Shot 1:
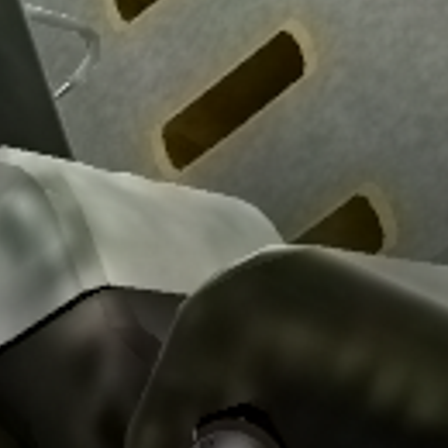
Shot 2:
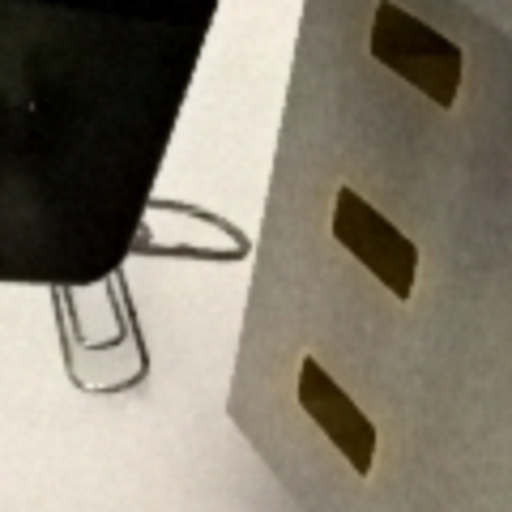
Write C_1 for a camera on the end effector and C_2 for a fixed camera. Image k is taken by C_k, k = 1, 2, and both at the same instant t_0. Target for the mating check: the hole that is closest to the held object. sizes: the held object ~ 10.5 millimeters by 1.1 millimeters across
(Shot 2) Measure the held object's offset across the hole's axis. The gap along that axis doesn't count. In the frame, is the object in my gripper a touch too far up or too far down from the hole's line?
up

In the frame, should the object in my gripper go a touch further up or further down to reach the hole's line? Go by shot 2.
down

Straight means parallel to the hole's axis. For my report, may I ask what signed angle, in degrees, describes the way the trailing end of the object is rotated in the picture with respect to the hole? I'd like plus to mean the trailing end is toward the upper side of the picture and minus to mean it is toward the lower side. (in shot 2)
+7°

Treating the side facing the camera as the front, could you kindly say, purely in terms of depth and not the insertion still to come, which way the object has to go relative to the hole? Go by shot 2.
Toward the back

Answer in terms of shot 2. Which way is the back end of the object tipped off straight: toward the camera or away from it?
The back end is tipped toward the camera.

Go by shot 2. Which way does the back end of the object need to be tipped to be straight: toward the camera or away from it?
The back end needs to be tipped away from the camera.
